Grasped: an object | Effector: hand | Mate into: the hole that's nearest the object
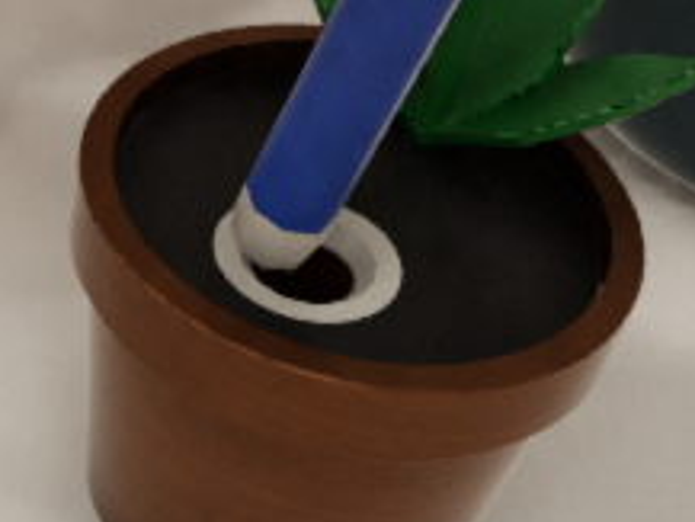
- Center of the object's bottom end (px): (268, 242)
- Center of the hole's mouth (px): (307, 255)
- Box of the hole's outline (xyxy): [242, 213, 372, 300]
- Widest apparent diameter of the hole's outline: 131 px
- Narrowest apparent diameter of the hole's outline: 83 px
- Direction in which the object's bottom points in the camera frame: [-0.25, 0.68, 0.69]
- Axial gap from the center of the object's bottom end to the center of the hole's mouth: 3.0 mm
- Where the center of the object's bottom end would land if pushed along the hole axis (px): (263, 262)
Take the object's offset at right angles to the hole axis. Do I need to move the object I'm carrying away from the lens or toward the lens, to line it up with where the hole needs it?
I need to move it away from the lens.
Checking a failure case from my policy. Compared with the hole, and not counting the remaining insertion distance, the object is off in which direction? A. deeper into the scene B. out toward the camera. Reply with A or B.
B
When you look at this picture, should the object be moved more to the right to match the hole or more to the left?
right
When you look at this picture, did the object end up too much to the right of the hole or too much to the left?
left
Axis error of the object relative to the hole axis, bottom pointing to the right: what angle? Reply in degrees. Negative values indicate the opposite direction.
-10
